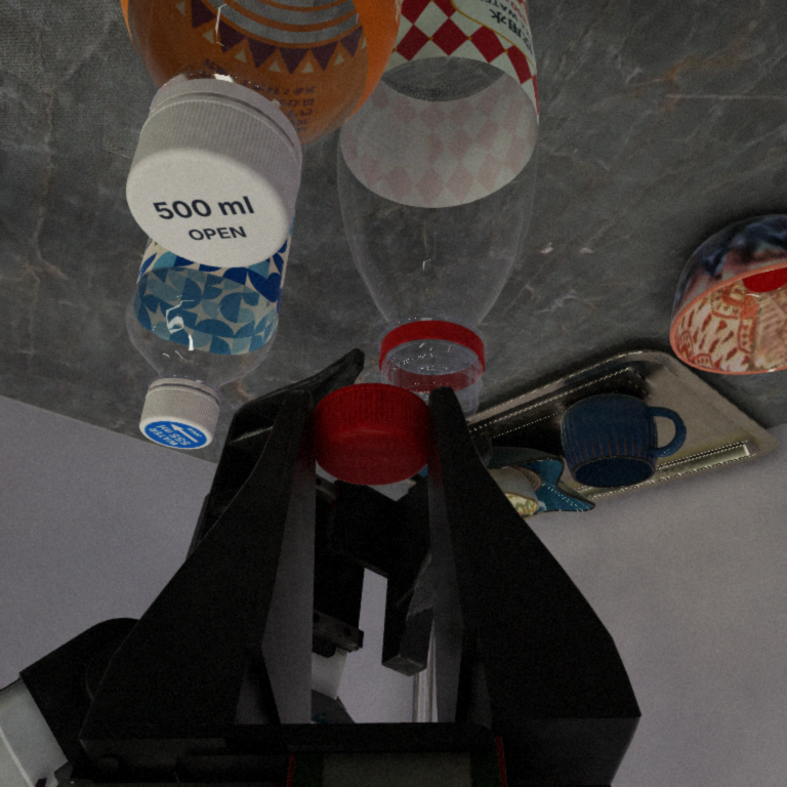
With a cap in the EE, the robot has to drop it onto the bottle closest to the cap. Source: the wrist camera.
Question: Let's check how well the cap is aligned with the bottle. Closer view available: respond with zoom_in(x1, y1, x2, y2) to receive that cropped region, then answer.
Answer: zoom_in(170, 210, 540, 580)
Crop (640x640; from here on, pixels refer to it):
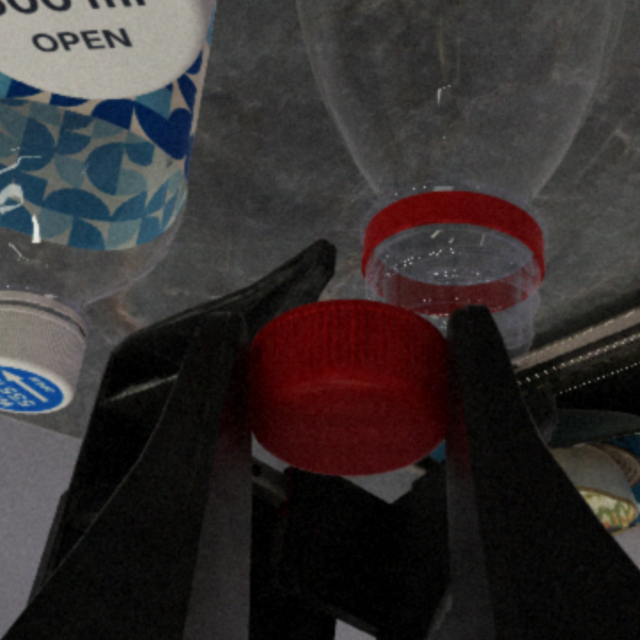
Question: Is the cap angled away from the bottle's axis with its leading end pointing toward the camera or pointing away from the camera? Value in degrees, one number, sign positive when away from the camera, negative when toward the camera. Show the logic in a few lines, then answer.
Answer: If it were straight, the cap would be seen about 63° from end-on
It's seen about 56° from end-on
Its tail end leans 63 - 56 = 7° toward the camera, so its leading end points away from the camera
Final answer: +7
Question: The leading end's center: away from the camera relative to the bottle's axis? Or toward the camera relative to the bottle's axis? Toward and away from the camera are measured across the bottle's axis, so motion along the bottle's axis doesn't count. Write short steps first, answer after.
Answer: Leading end at (350, 357), bottle at (450, 340)
Gap along the axis ≈ 5.6 mm
Pushed straight on, it lands at (353, 323)
Its miss has a component of 11.1 px toward the camera
Scale that way ≈ 3.28 px/mm
Offset = 11.1 / 3.28 = 3.4 mm
Final answer: Toward
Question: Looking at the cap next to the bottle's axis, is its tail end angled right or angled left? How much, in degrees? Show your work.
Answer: Leading end at (350, 357)
10 mm back along its center line: (349, 417)
If it were straight, that would be at (345, 421)
The difference has a component of 4.1 px right
At about 7.18 px/mm, that's 4.1 / 7.18 = 0.6 mm
Its tail end leans asin(0.6 / 10) = 3° that way, so its leading end points left
Final answer: 3 degrees right
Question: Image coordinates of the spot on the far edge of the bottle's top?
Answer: (446, 377)
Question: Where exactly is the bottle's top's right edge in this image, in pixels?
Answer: (533, 344)
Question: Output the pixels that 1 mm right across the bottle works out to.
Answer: 6.7
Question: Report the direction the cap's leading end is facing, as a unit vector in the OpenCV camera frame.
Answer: [-0.01, -0.81, 0.58]
